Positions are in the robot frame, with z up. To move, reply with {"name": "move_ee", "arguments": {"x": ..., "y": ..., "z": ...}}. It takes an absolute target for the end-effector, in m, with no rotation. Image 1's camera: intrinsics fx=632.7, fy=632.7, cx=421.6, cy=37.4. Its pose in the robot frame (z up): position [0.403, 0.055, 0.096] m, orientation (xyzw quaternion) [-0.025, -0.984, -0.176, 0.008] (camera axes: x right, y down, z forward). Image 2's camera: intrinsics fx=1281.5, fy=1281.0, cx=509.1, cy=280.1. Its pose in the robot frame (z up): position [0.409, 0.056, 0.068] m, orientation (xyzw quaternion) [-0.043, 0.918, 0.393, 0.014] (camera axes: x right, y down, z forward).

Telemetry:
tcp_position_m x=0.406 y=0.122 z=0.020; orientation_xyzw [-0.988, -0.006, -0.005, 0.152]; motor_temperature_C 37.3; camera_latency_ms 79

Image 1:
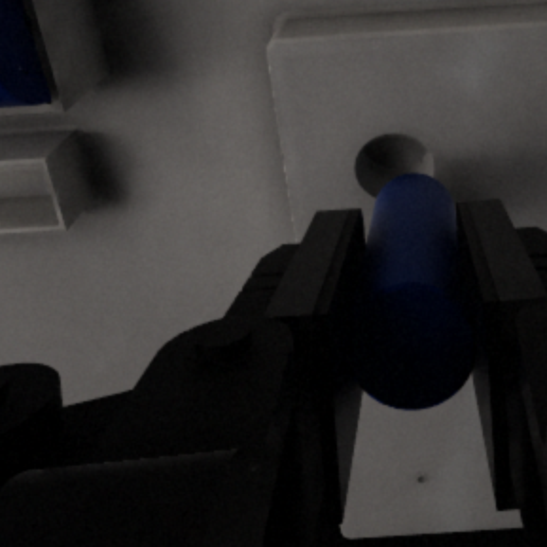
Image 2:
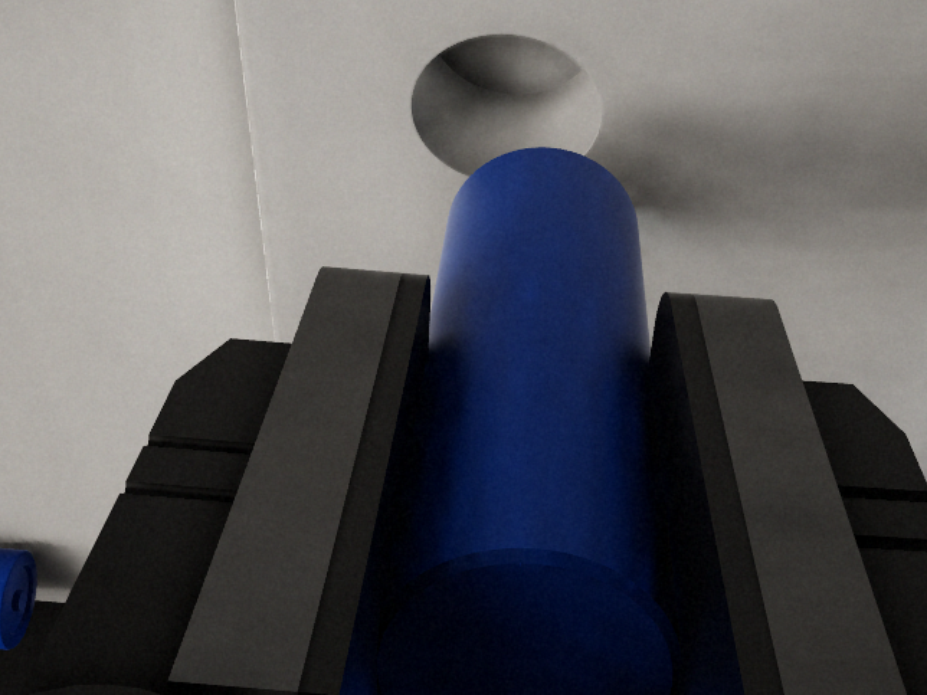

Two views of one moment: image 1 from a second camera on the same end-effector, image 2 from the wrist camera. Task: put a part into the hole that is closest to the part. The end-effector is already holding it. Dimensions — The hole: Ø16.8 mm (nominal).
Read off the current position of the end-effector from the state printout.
x=0.406 y=0.122 z=0.020

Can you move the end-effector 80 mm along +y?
{"name": "move_ee", "arguments": {"x": 0.406, "y": 0.202, "z": 0.020}}
